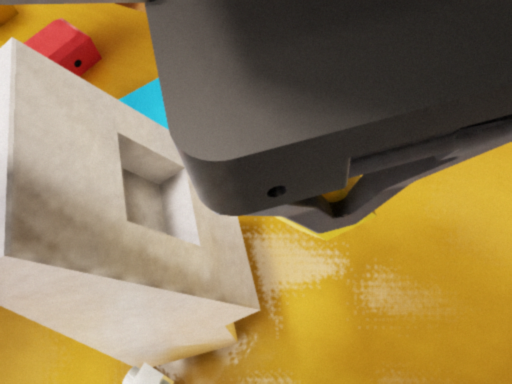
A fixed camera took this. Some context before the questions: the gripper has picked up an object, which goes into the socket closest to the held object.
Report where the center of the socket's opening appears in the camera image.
(160, 190)

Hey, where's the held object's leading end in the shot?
(280, 193)

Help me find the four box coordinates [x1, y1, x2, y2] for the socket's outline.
[117, 132, 200, 246]

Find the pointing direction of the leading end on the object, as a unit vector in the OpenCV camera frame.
[-0.80, 0.46, 0.39]

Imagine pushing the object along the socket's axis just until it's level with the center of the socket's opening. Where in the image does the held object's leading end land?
(204, 235)

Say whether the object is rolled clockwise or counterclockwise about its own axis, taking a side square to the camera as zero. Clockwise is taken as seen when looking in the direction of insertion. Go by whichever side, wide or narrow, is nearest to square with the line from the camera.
Clockwise

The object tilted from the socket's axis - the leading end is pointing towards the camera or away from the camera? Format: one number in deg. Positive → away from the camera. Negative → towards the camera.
0

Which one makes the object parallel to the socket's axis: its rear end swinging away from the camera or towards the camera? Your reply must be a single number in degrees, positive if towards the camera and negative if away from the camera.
0

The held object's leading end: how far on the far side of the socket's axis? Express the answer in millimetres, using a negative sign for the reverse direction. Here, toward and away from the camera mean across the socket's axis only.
11

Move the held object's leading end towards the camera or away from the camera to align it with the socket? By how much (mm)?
Towards, 11 mm
